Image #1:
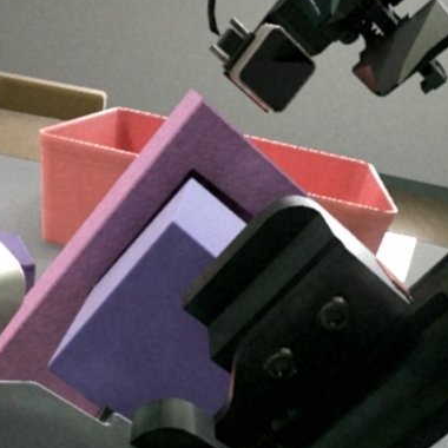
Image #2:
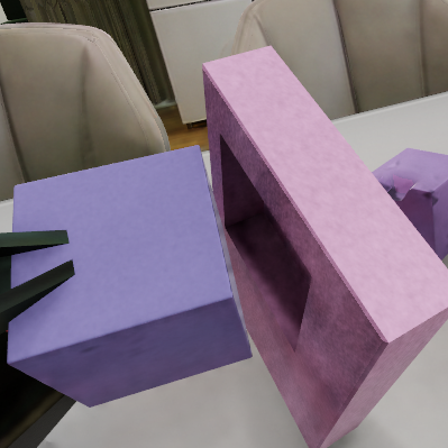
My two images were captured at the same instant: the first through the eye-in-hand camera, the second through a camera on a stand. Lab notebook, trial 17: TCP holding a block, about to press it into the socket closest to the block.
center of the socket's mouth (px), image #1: (202,278)
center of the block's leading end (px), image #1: (201,286)
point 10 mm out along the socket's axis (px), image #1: (207,288)
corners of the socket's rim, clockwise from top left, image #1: (194,163), (312,263), (209,374), (86,294)
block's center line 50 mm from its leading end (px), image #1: (188,346)
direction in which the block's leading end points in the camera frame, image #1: [0.06, -0.38, 0.92]
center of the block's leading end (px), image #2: (227,254)
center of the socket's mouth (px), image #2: (259,247)
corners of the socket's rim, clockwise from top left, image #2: (219,129), (312,278), (294,352), (224,227)
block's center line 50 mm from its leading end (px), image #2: (82,292)
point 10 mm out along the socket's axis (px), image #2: (234,258)
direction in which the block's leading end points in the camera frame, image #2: [0.95, -0.23, 0.20]
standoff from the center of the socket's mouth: 11.5 mm
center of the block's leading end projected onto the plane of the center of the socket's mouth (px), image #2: (255,241)
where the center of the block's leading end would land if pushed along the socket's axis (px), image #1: (196,274)
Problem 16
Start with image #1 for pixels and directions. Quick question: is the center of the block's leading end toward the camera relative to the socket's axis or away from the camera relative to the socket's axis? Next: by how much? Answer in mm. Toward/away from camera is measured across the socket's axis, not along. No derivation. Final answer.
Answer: toward, 2.4 mm
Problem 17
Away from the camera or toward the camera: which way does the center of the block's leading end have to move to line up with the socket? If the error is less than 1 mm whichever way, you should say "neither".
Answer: away
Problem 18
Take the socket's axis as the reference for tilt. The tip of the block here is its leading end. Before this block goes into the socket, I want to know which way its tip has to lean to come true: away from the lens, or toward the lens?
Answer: Toward the lens
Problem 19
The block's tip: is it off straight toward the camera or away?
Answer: Away, by 9°.
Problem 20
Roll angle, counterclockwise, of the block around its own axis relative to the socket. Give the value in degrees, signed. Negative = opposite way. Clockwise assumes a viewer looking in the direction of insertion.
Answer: 0
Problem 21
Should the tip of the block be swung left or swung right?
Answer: It should be swung left.
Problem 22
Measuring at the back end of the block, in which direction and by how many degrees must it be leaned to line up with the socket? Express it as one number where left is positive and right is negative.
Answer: -12°
